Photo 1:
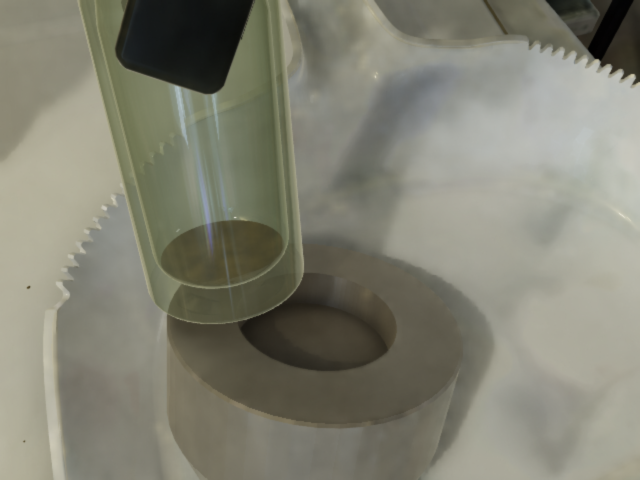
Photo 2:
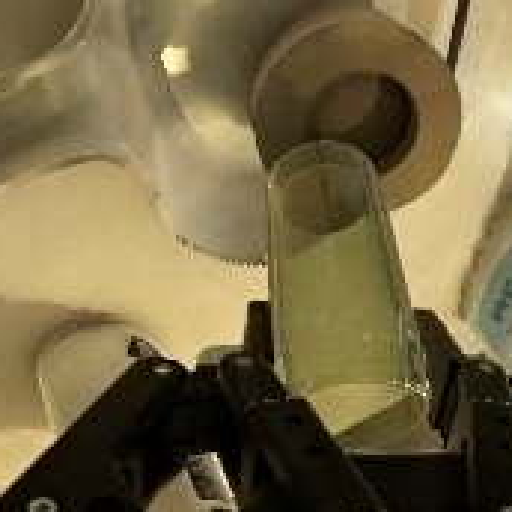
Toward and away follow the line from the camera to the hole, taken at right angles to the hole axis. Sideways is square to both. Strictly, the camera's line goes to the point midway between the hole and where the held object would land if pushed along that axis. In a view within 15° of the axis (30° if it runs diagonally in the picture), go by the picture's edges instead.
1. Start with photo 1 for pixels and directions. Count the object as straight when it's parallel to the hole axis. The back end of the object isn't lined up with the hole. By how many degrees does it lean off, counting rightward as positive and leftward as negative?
-10°

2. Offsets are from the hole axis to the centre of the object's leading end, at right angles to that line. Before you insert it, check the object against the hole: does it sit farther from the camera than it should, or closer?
Farther

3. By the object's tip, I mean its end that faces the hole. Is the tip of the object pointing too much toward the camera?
No

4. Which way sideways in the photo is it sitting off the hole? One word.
left

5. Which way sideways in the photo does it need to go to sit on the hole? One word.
right

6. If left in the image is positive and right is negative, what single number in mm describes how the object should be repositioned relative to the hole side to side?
-26.5 mm
